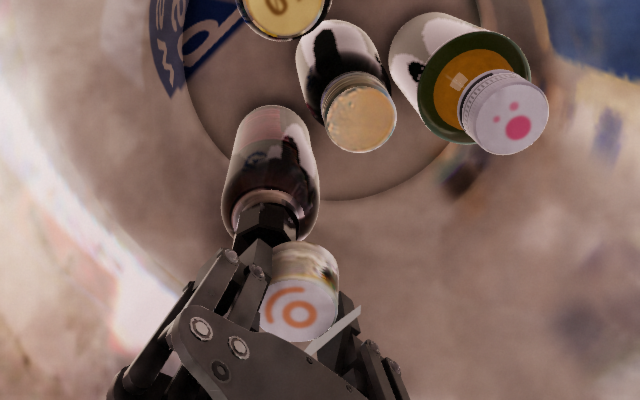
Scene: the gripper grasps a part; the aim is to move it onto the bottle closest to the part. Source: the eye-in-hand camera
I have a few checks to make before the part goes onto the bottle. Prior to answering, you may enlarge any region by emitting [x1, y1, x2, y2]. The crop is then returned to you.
[180, 170, 380, 370]
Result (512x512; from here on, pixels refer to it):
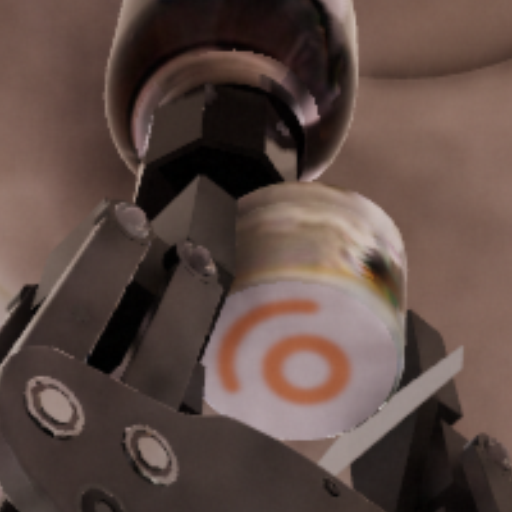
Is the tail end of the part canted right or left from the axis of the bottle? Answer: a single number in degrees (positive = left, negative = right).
4
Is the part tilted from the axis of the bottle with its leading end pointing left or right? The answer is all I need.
right
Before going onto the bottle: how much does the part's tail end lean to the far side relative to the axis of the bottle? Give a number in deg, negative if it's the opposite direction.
-1
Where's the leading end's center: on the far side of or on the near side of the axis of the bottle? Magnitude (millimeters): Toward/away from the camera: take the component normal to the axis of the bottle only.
2.1 mm to the far side
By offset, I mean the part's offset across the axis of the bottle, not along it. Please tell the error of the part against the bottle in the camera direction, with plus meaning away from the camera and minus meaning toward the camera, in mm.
+2.1 mm
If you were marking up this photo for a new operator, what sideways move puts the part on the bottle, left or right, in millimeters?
Left, 13.8 mm
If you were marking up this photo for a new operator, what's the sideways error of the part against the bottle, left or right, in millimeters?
Right, 13.8 mm
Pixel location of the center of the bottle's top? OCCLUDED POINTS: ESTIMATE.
(214, 208)
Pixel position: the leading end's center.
(302, 268)
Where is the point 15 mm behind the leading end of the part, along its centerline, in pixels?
(297, 333)
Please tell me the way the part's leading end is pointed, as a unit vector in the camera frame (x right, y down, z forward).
[0.00, -0.46, 0.89]
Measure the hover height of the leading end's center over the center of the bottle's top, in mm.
12.5
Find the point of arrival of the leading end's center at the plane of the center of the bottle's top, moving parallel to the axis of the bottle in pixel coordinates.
(300, 220)
